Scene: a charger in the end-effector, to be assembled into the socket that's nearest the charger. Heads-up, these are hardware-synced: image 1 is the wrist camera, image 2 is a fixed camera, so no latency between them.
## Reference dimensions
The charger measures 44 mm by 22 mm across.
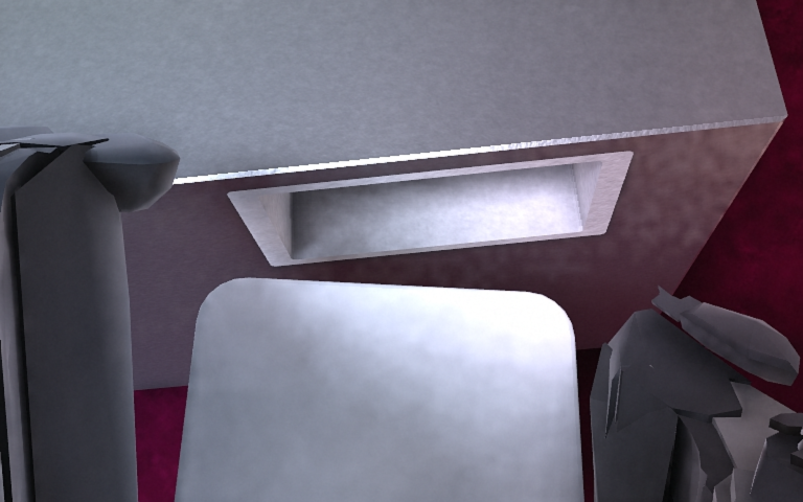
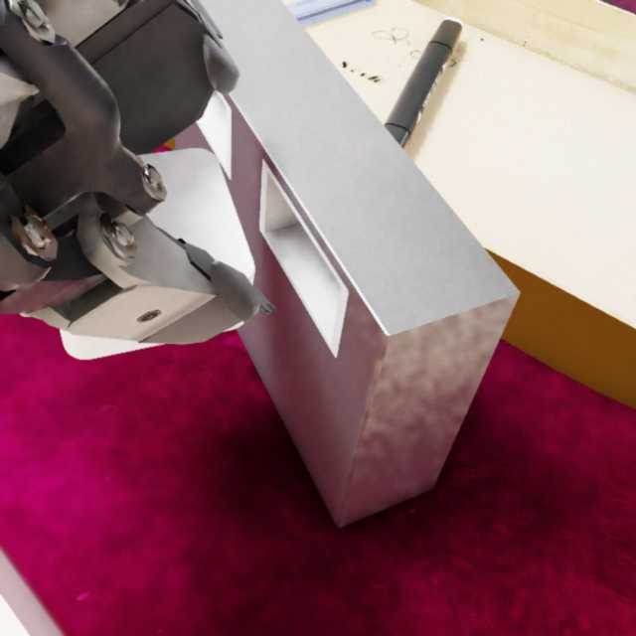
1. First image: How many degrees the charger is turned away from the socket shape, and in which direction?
9.2° clockwise
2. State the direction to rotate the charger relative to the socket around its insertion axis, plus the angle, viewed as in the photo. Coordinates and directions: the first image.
counterclockwise, 9.2°
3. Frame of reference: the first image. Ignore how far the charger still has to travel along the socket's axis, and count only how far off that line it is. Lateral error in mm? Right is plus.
-7.6 mm
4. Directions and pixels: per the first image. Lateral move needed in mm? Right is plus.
7.6 mm
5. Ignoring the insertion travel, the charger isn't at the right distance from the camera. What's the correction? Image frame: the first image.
Move it farther from the camera.
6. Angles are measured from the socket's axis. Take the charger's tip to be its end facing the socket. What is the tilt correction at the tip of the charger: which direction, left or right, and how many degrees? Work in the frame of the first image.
Left, 5.5°
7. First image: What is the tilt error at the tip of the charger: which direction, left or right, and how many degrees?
Right, 5.5°
